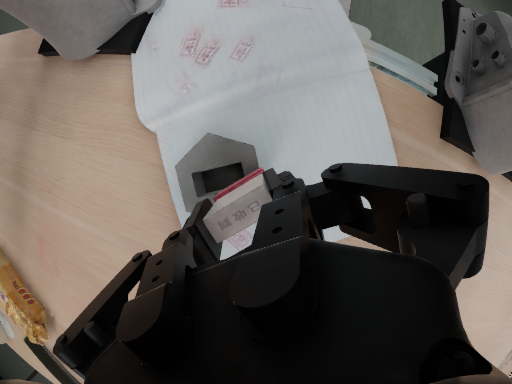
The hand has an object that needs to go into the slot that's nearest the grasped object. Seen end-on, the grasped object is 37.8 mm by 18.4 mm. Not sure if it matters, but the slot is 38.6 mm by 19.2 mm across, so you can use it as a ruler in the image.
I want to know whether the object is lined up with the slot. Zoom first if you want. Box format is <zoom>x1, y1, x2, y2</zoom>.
<zoom>160, 100, 340, 280</zoom>
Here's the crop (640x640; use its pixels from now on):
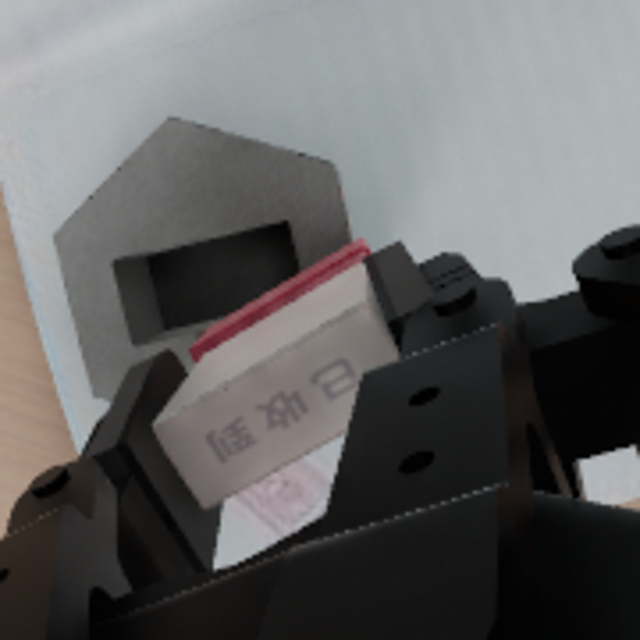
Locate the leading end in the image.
(306, 321)
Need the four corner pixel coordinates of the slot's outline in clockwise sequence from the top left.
(110, 260), (287, 215), (308, 306), (132, 348)
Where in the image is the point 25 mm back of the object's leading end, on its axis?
(299, 346)
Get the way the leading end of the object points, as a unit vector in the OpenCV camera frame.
[0.01, -0.19, 0.98]
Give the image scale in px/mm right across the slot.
4.7
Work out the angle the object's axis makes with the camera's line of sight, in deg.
10.7
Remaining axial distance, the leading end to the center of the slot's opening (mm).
Can't tell exactly when looking along the axis: about 0 to 17 mm. A look from the side would help.
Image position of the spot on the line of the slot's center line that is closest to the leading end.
(206, 283)
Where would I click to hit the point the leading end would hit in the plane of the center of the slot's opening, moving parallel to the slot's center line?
(307, 320)
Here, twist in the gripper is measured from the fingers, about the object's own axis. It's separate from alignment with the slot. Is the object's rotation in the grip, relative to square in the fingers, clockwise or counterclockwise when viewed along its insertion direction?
Counterclockwise
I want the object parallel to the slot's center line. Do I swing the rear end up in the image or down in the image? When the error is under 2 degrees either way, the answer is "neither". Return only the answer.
Up
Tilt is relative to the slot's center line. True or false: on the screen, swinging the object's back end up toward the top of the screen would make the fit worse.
False
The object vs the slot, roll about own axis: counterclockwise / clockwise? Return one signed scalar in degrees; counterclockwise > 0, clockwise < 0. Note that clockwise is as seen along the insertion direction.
17.5
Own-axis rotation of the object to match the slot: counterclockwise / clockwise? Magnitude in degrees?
17.5 degrees clockwise
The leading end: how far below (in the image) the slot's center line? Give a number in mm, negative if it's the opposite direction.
7.8
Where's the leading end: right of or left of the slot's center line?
Right
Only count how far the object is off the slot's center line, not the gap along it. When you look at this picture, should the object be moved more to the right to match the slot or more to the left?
left
